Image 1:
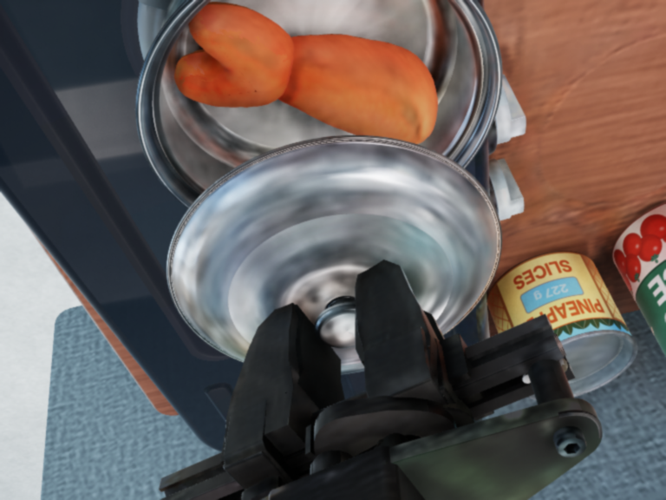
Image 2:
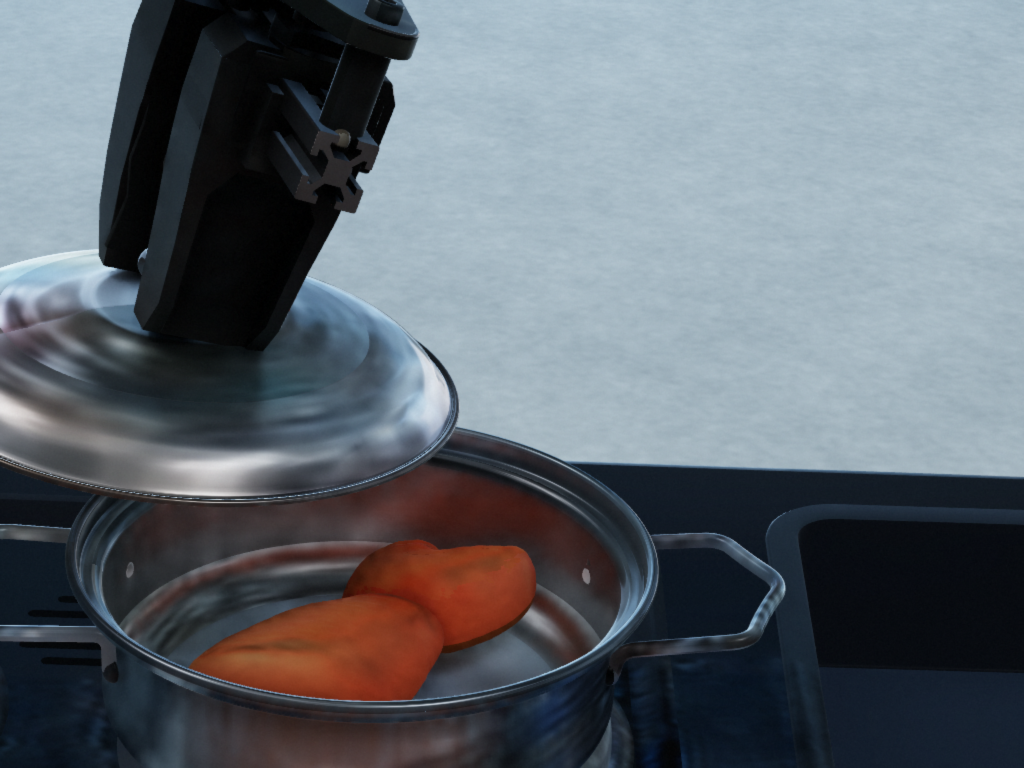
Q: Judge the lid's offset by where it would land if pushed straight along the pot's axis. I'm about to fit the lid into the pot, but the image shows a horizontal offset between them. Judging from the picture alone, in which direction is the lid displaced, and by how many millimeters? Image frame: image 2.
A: Left, 31.4 mm.
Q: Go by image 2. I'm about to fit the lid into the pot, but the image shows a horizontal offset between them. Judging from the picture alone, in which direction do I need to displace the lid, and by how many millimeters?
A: Right, 31.4 mm.
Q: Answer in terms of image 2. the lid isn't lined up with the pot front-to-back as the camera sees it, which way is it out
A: back, away from the camera
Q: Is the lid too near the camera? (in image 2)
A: No
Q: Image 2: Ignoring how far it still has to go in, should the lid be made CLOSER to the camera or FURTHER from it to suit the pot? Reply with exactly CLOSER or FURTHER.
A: CLOSER
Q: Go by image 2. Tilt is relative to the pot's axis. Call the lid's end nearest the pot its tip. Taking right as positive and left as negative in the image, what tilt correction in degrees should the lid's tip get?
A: 5.4°
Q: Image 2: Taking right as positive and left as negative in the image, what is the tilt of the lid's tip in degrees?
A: -5.4°
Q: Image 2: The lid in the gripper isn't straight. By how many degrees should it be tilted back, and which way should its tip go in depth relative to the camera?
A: 1.8°, tip away from the camera
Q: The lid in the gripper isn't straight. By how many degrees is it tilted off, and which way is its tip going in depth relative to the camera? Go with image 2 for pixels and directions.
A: 1.8°, tip toward the camera
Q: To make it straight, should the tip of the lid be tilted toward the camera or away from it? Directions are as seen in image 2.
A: The tip should be tilted 1.8° away from the camera.
